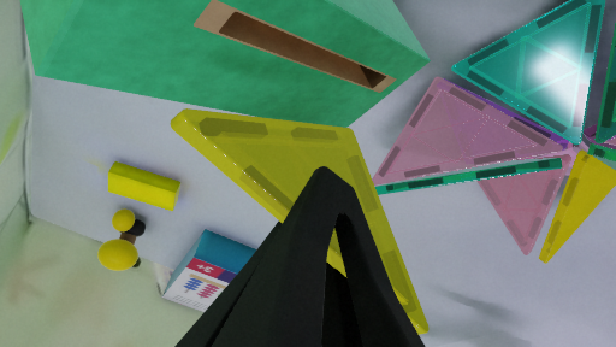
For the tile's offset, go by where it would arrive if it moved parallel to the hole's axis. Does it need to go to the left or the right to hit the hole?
right
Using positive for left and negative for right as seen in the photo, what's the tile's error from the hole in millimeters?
+18.9 mm
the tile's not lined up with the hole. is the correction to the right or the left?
to the right
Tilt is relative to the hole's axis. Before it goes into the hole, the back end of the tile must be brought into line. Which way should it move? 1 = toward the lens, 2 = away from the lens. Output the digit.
1
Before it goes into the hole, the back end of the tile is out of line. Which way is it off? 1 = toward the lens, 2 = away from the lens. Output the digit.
2
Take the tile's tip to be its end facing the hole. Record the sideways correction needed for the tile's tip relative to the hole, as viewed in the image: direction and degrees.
Left, 5°
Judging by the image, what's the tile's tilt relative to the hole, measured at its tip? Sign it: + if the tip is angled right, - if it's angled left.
5°
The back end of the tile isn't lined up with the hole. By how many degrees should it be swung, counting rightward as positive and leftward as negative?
+5°
